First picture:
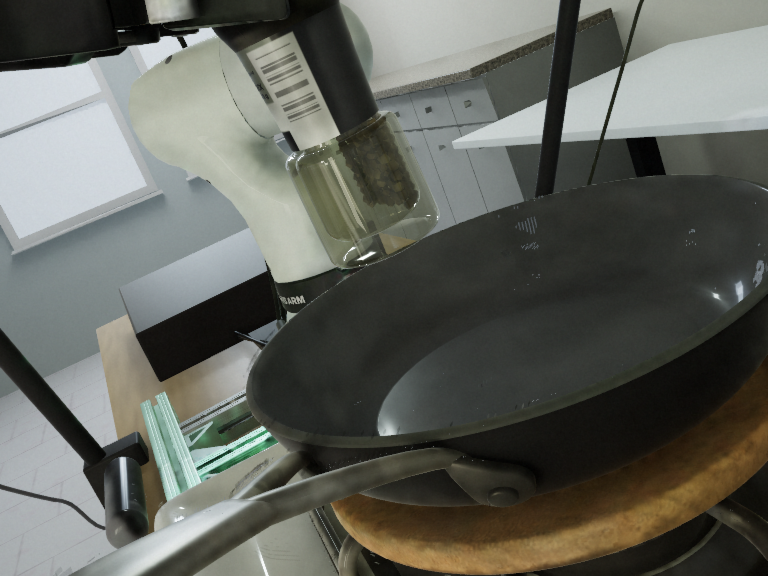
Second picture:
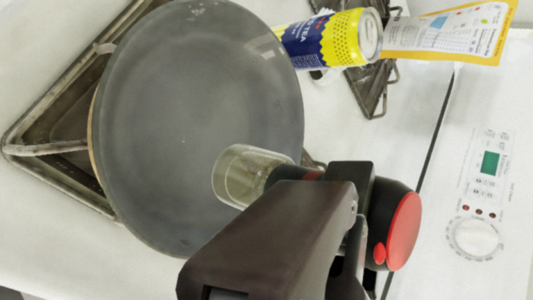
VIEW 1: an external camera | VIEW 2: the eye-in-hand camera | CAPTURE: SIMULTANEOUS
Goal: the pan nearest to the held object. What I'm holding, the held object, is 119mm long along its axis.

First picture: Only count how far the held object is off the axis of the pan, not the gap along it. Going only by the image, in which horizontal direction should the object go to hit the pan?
Rightward
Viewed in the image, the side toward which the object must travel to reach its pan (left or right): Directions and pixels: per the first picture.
Right
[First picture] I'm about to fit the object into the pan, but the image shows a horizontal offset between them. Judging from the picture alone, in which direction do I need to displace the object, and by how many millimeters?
Right, 33 mm.
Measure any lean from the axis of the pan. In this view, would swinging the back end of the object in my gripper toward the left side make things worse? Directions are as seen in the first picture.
Yes
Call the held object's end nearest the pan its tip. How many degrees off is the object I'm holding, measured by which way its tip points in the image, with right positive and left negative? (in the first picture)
3°
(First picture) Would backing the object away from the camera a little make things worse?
No
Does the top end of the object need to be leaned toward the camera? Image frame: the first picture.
No
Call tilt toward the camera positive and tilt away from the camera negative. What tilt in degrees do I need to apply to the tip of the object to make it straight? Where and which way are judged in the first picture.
+4°
